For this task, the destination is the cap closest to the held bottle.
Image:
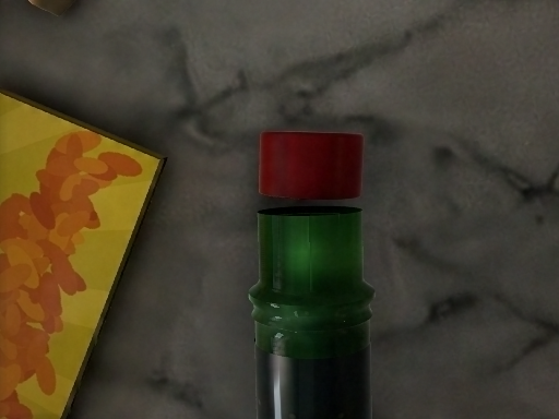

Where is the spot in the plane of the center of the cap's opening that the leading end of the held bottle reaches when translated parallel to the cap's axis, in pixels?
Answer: [310, 198]
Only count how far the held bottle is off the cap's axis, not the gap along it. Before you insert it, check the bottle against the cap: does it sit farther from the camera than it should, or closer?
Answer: Closer
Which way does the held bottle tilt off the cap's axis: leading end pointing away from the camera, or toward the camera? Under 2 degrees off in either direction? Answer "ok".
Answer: Away
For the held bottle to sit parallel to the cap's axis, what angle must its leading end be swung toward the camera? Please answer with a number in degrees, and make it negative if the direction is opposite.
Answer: 3
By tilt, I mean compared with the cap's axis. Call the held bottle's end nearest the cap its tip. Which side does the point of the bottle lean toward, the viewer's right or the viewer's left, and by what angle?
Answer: The viewer's left, 3°
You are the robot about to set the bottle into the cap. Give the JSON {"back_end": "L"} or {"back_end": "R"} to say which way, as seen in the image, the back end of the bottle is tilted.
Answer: {"back_end": "R"}
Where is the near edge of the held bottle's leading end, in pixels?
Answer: [309, 215]
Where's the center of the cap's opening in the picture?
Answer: [309, 193]
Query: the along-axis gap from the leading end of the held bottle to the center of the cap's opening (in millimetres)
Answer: 2.7 mm
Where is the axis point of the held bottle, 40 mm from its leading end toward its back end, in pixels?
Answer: [313, 391]
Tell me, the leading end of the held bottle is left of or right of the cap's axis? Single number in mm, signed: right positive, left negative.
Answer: 0.1
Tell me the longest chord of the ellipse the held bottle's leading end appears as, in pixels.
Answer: 105 px
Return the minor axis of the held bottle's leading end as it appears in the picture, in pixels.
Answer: 10 px
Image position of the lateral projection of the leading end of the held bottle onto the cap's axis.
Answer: [309, 204]
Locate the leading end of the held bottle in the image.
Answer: [309, 210]
